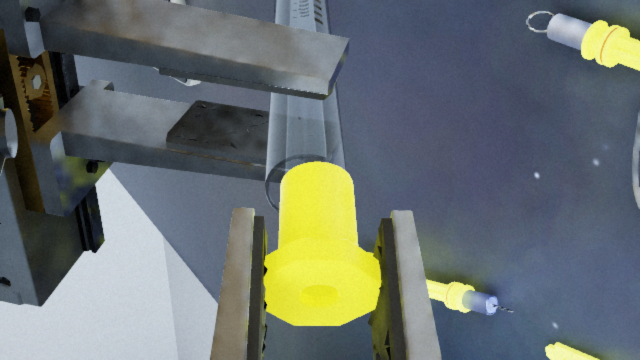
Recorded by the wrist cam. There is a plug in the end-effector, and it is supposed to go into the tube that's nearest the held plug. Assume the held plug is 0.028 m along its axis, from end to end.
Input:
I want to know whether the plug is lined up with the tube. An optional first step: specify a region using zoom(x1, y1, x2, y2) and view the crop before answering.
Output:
zoom(190, 90, 460, 360)
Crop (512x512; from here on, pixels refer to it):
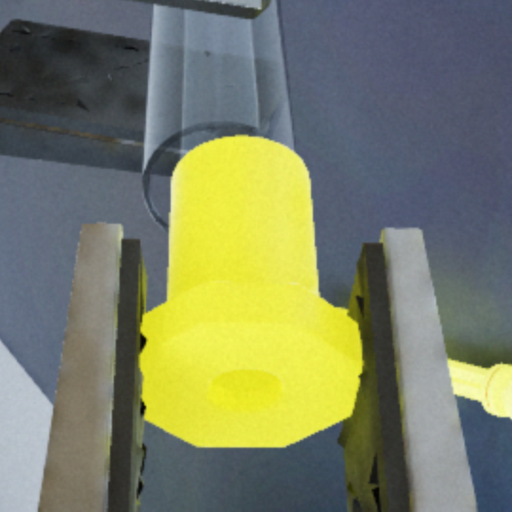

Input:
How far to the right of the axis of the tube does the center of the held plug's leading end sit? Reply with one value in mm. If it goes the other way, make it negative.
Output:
2.3

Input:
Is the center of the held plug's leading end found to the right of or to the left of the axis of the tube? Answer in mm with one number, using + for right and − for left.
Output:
2.3

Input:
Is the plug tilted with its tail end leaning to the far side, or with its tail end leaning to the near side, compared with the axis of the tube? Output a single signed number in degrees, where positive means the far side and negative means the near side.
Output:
12.3

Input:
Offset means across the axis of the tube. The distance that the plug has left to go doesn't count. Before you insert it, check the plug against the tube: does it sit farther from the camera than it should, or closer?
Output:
Closer

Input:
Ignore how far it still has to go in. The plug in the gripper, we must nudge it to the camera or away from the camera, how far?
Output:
Away from the camera, 3.1 mm.

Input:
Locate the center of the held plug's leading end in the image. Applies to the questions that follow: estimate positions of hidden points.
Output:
[240, 180]

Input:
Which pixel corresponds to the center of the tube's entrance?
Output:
[221, 188]

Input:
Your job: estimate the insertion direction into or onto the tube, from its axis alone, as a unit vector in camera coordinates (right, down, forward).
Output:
[-0.03, -0.59, 0.81]

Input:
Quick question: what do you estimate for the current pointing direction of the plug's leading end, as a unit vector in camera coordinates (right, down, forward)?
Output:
[-0.02, -0.75, 0.66]

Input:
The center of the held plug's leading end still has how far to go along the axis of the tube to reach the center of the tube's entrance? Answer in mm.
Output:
2.7 mm

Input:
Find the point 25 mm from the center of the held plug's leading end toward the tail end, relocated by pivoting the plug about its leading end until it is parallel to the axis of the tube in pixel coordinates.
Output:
[247, 328]

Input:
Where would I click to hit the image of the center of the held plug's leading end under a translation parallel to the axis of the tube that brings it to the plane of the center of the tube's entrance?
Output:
[239, 167]

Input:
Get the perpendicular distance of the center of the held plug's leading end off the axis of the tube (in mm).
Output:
3.8 mm
